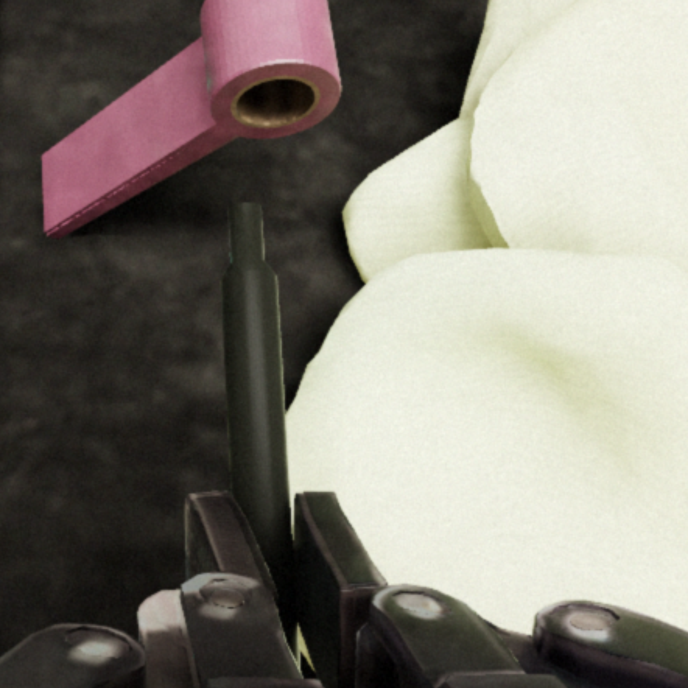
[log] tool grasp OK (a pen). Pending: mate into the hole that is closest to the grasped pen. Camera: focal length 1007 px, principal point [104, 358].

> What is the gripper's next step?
Swing the pen's back end 4 degrees right and 11 degrees towards the camera, pivoting on its leading end. Shift the pen 8 mm right and 5 mm away from the camera. Then guide it straight in.
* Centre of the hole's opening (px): [275, 102]
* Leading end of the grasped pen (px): [244, 207]
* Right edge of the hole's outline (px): [315, 96]
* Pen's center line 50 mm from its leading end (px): [259, 489]
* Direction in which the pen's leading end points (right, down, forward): [-0.03, -0.99, 0.16]
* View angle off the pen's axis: 73 degrees
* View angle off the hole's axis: 56 degrees
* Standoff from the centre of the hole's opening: 24 mm
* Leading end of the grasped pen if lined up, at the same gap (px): [290, 214]
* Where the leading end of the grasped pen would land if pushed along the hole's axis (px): [231, 94]
